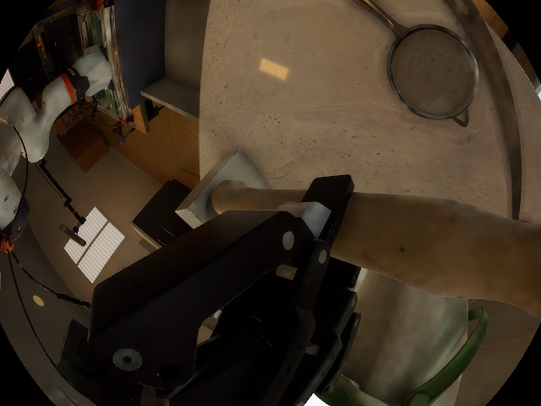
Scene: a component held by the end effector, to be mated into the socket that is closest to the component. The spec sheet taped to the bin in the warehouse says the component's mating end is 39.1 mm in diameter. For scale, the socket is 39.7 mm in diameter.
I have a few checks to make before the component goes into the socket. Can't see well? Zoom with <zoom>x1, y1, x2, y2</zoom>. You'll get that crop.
<zoom>160, 140, 330, 310</zoom>
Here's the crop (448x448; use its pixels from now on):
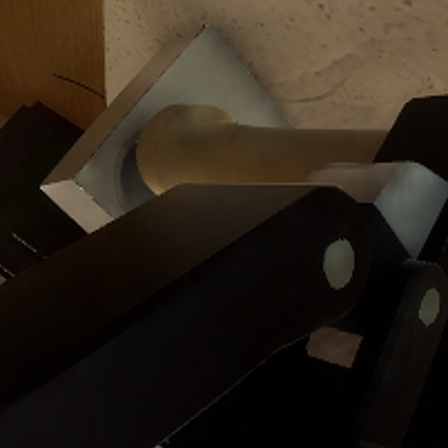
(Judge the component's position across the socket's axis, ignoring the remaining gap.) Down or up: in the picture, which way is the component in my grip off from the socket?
up
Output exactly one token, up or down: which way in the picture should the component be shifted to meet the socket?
down
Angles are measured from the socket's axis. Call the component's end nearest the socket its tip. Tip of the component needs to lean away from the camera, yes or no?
No
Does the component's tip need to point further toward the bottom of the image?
Yes
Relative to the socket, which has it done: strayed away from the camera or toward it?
toward
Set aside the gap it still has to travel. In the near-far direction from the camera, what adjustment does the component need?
Move it farther from the camera.
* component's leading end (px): (179, 151)
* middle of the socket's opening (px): (160, 178)
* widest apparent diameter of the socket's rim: 90 px
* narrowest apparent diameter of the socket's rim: 77 px
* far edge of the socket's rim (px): (197, 171)
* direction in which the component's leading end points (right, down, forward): [-0.59, -0.12, 0.80]
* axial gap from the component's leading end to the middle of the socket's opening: 23 mm
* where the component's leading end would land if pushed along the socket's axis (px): (151, 158)
